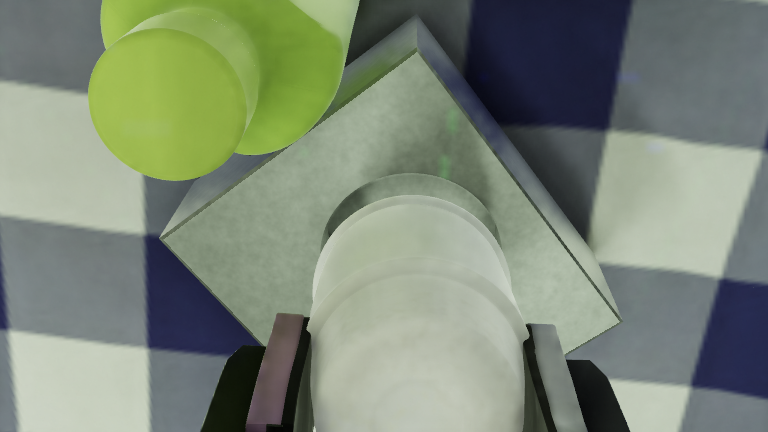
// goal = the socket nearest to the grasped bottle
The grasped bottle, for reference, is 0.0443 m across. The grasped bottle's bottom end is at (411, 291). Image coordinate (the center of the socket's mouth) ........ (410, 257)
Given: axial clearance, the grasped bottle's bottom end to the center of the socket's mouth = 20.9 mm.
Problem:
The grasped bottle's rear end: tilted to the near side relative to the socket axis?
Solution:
Yes
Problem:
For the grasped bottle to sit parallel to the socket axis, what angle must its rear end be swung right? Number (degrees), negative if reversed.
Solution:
-1
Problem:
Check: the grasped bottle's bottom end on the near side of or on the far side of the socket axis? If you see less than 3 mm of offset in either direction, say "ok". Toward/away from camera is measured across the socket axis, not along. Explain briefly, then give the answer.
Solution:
Leading end at (411, 291), socket at (410, 257)
Gap along the axis ≈ 20.9 mm
Pushed straight in, it lands at (411, 249)
Its miss has a component of 7.8 px to the near side
Scale that way ≈ 3.6 px/mm
Offset = 7.8 / 3.6 = 2.2 mm
Answer: ok
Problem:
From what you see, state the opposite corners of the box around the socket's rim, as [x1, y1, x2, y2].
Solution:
[320, 173, 501, 334]
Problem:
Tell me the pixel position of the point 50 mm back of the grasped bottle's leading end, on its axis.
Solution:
(416, 373)
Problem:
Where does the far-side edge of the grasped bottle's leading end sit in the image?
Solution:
(411, 384)
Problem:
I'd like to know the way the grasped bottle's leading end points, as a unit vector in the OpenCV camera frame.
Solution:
[0.02, -0.18, 0.98]
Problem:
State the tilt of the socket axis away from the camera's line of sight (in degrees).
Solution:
27°
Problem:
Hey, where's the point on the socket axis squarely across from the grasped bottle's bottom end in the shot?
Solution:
(410, 300)
